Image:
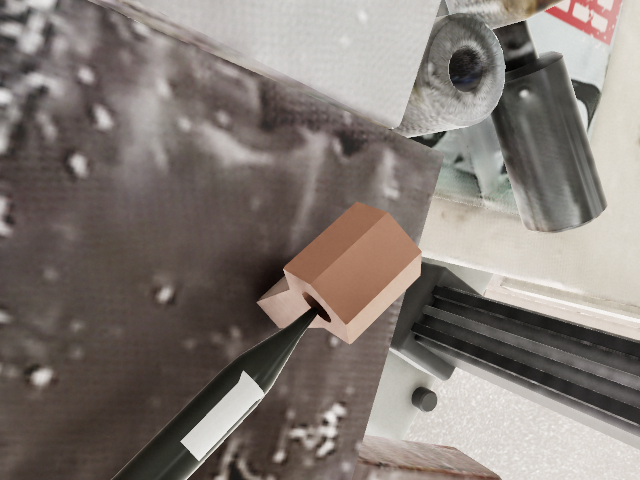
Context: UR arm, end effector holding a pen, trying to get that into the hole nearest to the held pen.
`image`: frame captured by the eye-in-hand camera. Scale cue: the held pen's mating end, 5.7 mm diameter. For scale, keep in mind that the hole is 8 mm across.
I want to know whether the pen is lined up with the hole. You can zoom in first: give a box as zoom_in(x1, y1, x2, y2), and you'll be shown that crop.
zoom_in(230, 240, 400, 410)
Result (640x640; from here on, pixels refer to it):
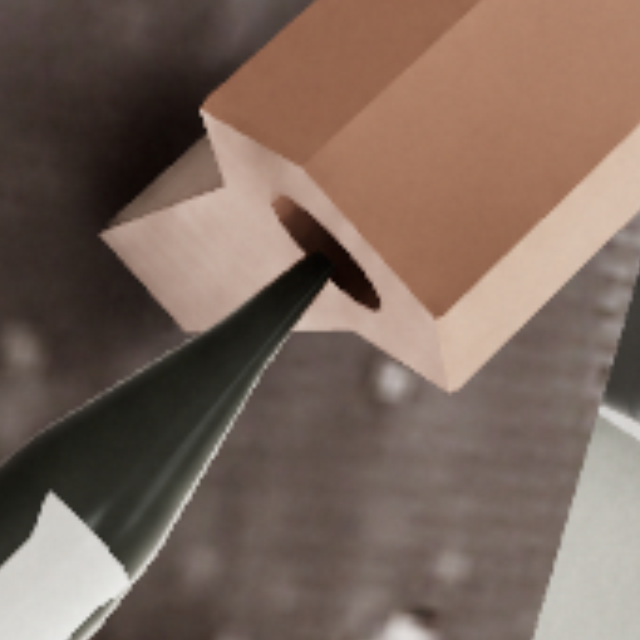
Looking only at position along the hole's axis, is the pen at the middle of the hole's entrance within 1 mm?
yes
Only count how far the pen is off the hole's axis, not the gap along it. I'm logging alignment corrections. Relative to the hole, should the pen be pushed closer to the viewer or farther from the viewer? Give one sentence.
It should be pushed farther from the viewer.
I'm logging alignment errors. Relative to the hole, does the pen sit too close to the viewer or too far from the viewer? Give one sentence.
It sits too close to the viewer.
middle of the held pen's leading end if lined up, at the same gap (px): (314, 262)
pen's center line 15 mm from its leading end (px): (110, 478)
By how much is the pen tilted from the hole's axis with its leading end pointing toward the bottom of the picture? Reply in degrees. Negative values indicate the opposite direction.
-2
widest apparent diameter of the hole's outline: 162 px
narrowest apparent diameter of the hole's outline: 34 px
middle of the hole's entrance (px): (325, 252)
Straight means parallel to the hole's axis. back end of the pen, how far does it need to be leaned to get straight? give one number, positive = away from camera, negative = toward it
+5°
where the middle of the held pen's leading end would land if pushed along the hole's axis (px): (335, 250)
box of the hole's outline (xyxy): [269, 192, 381, 311]
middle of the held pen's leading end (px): (324, 260)
